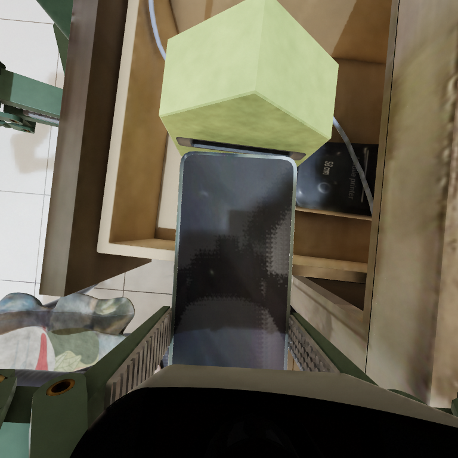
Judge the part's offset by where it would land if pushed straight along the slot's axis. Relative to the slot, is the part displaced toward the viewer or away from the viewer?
Toward the viewer

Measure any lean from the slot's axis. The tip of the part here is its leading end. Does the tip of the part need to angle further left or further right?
Further right

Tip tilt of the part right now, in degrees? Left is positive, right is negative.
+3°
